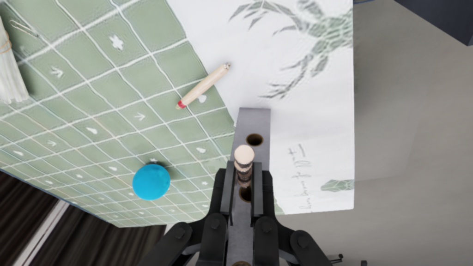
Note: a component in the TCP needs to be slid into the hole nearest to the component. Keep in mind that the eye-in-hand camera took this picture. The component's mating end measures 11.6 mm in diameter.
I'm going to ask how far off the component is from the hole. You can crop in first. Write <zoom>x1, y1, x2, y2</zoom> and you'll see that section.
<zoom>180, 130, 280, 230</zoom>
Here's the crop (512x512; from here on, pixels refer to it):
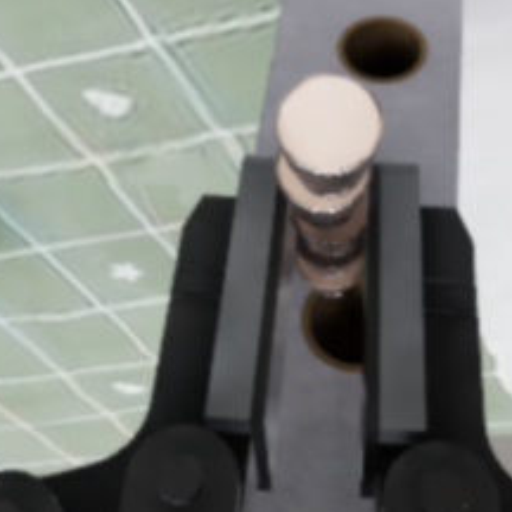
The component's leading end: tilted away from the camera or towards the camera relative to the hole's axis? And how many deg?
18° away
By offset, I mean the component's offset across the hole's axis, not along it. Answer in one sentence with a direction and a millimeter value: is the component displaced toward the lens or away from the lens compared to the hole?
It is displaced 4 mm away from the lens.
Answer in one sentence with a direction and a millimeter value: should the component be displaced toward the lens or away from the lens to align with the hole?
It should be displaced 4 mm toward the lens.
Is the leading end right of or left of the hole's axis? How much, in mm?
4 mm left
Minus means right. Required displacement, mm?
-4 mm
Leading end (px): (331, 274)
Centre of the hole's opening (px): (356, 319)
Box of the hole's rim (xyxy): [309, 276, 404, 364]
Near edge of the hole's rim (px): (357, 364)
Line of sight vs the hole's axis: 28°
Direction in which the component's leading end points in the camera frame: [0.05, 0.43, 0.90]
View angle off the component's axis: 12°
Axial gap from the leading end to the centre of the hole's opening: 9 mm
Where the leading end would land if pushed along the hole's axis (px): (332, 298)
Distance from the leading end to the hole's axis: 6 mm
